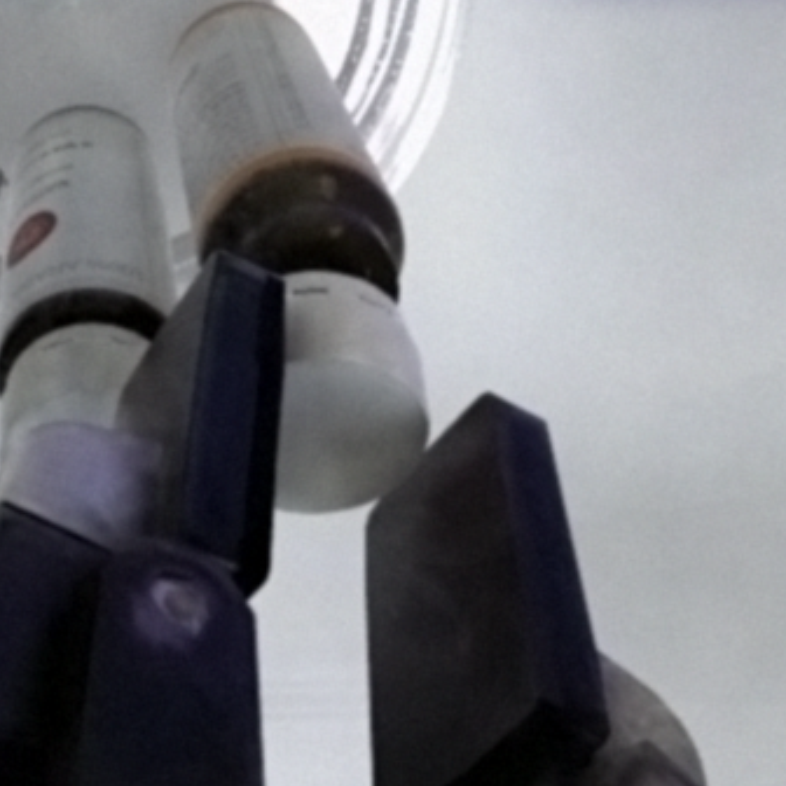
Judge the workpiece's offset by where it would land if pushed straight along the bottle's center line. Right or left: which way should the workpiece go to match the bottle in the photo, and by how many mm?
Right, 2.3 mm
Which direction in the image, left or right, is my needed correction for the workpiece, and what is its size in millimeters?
Right, 2.3 mm
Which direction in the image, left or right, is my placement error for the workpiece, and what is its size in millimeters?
Left, 2.3 mm
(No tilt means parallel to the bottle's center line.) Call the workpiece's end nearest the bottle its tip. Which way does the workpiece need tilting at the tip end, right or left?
Left
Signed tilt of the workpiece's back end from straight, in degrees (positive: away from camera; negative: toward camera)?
+5°
